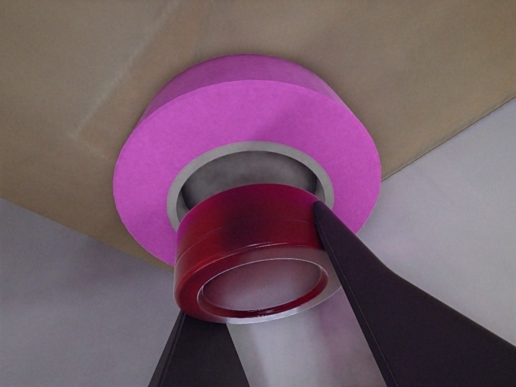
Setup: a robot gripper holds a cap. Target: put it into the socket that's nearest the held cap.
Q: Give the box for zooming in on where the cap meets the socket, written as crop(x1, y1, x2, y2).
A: crop(110, 50, 390, 330)
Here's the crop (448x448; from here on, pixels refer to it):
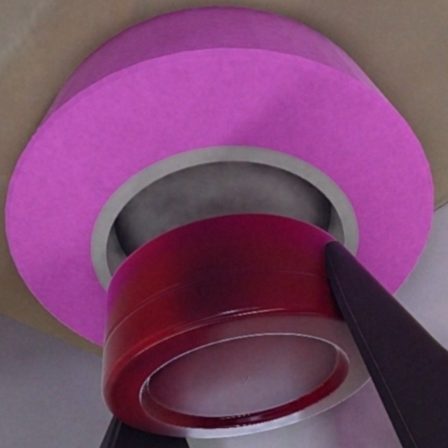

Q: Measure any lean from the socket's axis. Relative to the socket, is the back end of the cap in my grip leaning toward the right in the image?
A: Yes

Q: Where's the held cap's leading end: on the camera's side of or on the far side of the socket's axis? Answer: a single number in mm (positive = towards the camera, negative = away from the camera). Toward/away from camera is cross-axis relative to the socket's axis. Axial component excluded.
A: -2.1

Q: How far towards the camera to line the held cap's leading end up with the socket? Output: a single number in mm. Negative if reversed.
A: 2.1

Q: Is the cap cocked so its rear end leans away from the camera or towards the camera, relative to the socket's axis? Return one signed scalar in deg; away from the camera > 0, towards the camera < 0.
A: 5

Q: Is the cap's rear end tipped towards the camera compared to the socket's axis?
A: No
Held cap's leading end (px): (232, 300)
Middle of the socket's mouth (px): (227, 262)
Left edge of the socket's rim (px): (110, 273)
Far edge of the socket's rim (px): (234, 330)
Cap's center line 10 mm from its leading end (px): (240, 349)
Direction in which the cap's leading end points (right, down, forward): [-0.15, -0.71, 0.69]
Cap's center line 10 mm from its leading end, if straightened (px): (236, 347)
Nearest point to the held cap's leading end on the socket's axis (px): (230, 293)
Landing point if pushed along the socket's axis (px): (229, 269)
